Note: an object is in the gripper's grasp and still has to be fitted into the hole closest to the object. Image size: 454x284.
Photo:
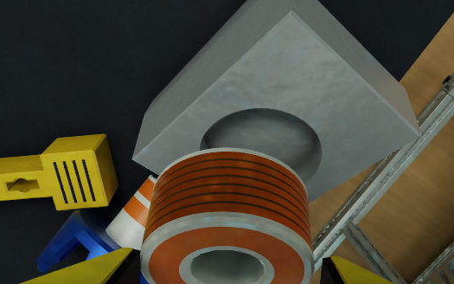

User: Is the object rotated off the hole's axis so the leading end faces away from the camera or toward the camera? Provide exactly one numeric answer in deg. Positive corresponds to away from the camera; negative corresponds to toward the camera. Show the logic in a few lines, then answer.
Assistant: If it were straight, the object would be seen about 50° from end-on
It's seen about 50° from end-on
Its rear end leans 50 - 50 = 0°
=> 0

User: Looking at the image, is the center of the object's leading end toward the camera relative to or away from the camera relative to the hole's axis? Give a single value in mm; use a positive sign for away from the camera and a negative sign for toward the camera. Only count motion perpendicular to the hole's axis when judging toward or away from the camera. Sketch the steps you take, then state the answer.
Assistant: Leading end at [230, 201], hole at [260, 156]
Gap along the axis ≈ 44.1 mm
Pushed straight in, it lands at [236, 105]
Its miss has a component of 50.1 px toward the camera
Scale that way ≈ 2.03 px/mm
Offset = 50.1 / 2.03 = 24.7 mm
=> -24.7

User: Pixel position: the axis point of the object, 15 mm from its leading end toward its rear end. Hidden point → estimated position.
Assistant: [228, 245]

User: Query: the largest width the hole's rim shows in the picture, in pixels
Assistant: 123 px

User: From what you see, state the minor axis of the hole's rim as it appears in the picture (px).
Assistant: 88 px

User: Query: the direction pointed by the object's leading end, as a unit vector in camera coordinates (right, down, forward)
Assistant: [0.02, -0.73, 0.69]

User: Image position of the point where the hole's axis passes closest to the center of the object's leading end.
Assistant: [259, 251]
